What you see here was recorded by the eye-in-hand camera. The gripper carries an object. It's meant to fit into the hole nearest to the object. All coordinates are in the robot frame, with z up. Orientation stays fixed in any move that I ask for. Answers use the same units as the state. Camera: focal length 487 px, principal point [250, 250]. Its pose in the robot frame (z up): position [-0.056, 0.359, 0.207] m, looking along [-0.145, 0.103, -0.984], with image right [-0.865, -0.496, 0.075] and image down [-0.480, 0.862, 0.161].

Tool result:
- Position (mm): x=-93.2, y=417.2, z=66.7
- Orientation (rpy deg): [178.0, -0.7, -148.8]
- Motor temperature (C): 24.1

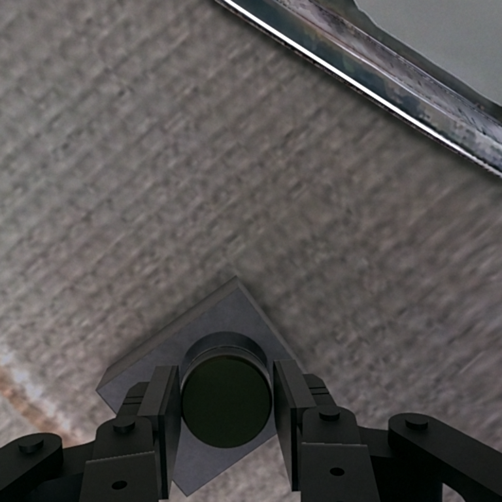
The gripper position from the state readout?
x=-93.2, y=417.2, z=66.7
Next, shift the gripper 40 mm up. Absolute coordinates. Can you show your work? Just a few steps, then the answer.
Now at x=-93.2, y=417.2, z=66.7
Move by x=0.0, y=0.0, z=40.0
x: -93.2 + 0.0 = -93.2
y: 417.2 + 0.0 = 417.2
z: 66.7 + 40.0 = 106.7
Final answer: x=-93.2, y=417.2, z=106.7
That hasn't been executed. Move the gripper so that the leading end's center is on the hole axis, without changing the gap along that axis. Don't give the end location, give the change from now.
x=-1.6, y=2.8, z=0.0
